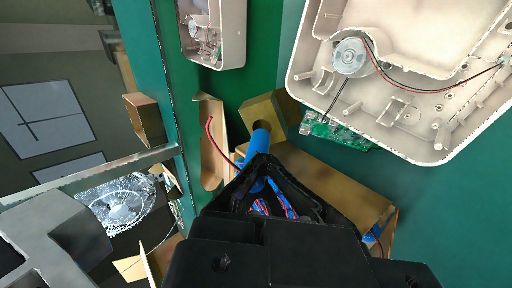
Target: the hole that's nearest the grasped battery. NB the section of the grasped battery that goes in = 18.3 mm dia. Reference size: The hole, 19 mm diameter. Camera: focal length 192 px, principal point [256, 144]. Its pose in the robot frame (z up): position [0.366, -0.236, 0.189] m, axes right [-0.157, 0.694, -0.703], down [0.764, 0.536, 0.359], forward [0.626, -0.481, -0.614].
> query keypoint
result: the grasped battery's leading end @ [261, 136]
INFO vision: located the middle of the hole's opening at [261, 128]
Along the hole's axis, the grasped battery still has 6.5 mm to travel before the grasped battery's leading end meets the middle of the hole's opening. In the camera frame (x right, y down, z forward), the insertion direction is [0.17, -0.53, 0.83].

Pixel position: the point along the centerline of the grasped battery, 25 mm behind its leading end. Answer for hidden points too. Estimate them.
[258, 151]
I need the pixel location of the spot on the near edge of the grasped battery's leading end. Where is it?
[263, 128]
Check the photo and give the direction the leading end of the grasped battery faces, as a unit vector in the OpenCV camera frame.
[0.12, -0.53, 0.84]
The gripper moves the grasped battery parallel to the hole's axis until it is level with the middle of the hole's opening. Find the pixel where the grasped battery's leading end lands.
[262, 133]
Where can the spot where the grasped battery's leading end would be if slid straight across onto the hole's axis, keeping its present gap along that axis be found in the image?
[260, 131]
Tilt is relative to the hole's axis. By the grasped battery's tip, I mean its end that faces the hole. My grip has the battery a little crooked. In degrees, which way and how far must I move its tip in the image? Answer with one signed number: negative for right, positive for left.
-3°
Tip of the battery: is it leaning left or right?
Left.
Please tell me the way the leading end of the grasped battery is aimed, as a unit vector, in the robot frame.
[0.11, -0.60, -0.79]
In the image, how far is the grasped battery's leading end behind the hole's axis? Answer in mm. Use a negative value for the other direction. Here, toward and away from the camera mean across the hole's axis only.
5.5
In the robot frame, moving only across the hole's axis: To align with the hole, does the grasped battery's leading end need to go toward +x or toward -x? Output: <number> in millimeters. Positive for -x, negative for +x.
5.6
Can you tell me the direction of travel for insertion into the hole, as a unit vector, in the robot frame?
[0.09, -0.56, -0.82]
